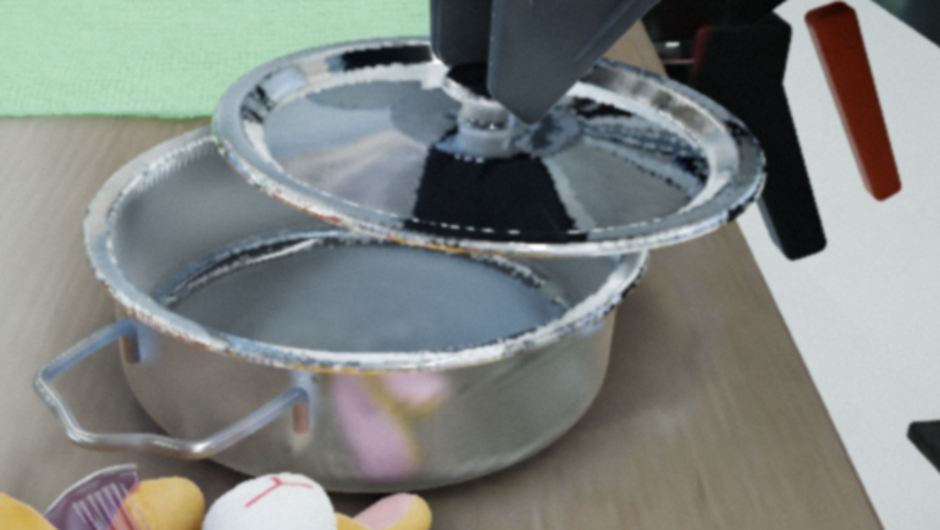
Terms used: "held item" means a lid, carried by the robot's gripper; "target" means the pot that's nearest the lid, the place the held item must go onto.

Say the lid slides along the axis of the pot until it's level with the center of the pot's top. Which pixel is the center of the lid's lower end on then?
(481, 178)
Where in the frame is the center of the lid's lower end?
(483, 142)
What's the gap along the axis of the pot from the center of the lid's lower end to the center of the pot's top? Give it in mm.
7.2 mm
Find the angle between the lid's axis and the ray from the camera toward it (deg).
68
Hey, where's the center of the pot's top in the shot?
(364, 211)
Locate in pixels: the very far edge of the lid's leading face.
(478, 64)
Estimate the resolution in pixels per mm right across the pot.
5.7
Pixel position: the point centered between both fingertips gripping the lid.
(480, 88)
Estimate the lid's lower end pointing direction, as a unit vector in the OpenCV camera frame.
[-0.04, 0.85, 0.52]
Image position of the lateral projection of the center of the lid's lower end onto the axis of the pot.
(365, 174)
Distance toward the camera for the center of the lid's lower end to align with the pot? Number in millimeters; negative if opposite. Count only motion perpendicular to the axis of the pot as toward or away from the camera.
15.0
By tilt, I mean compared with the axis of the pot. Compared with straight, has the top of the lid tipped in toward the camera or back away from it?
It has tipped 2 degrees back away from the camera.
